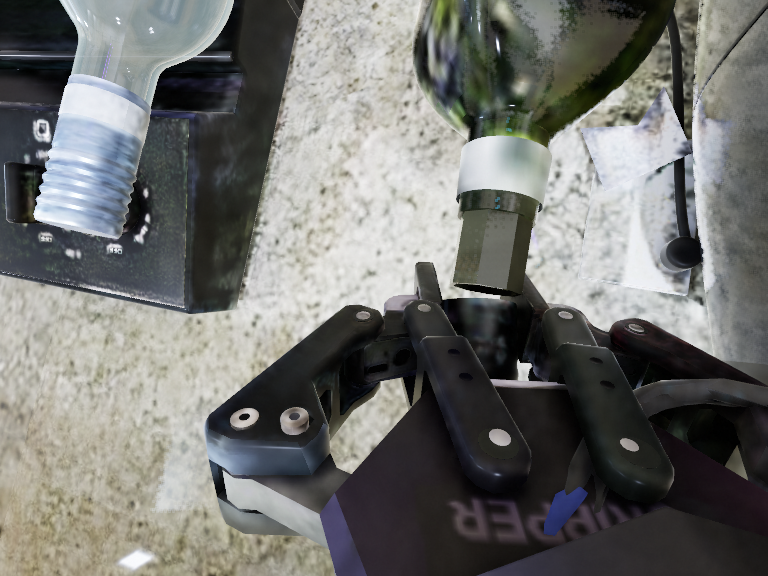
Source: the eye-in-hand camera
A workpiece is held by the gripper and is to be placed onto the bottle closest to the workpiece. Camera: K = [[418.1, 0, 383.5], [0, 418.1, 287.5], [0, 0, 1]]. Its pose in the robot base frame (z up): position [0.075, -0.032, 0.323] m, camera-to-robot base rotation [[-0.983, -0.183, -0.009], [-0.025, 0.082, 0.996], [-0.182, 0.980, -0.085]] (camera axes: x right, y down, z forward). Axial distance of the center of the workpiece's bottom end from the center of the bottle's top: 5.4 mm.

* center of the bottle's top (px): (484, 289)
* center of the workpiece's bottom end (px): (473, 305)
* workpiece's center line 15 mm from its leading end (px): (473, 345)
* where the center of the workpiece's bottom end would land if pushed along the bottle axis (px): (476, 291)
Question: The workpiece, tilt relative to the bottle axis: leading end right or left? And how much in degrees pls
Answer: left, 9.3°
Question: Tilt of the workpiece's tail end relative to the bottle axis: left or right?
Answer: right
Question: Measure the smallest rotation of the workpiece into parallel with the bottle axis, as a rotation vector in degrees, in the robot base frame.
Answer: [-7, 8, 0]
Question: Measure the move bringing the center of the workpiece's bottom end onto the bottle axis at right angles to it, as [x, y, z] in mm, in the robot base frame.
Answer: [-0.8, -8.6, 0.0]
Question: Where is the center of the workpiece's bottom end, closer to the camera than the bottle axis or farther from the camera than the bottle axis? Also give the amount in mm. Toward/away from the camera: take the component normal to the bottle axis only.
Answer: Unclear from this view: probably between 2 mm farther and 15 mm farther. I'd look again from closer, or from another side.
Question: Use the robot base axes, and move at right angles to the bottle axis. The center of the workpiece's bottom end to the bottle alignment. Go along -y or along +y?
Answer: -y
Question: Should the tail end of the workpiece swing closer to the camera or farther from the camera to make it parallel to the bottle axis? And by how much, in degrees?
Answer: farther, 5.1°
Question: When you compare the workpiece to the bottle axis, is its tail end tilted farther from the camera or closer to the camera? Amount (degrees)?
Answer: closer, 5.1°
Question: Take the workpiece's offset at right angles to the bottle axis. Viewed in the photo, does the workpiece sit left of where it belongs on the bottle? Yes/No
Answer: Yes
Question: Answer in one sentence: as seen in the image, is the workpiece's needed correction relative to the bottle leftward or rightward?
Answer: Its needed correction is rightward.
